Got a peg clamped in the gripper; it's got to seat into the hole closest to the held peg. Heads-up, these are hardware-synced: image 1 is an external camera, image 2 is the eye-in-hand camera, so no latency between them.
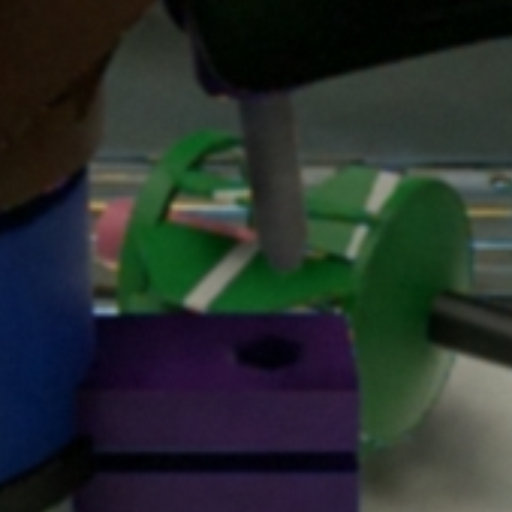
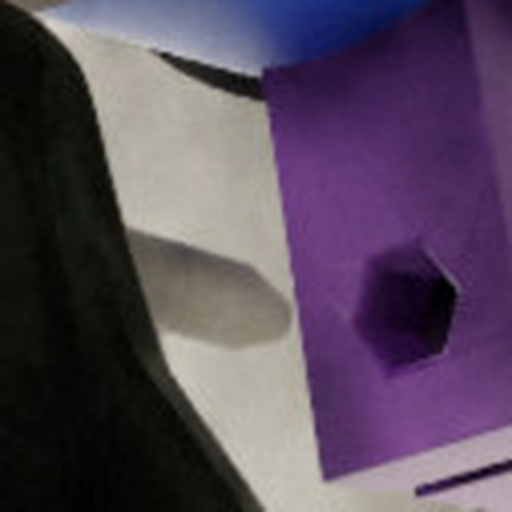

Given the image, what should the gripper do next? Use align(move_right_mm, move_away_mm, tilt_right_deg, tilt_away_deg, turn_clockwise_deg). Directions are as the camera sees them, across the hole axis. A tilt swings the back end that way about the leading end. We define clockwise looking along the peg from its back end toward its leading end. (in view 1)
align(-2.2, 1.6, 6, 6, 0)
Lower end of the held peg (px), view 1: (286, 266)
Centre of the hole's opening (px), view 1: (267, 349)
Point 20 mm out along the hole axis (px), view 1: (266, 187)
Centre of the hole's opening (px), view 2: (403, 306)
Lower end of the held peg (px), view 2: (280, 320)
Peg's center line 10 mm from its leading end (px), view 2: (162, 284)
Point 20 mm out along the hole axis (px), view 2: (199, 260)
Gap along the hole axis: 11 mm
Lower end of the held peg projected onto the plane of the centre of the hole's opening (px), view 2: (390, 343)
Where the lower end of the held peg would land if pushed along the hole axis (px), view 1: (286, 356)
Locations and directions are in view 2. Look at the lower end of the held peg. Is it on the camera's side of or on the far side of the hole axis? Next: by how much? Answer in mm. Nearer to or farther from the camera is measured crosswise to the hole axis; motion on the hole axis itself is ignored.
1 mm to the far side
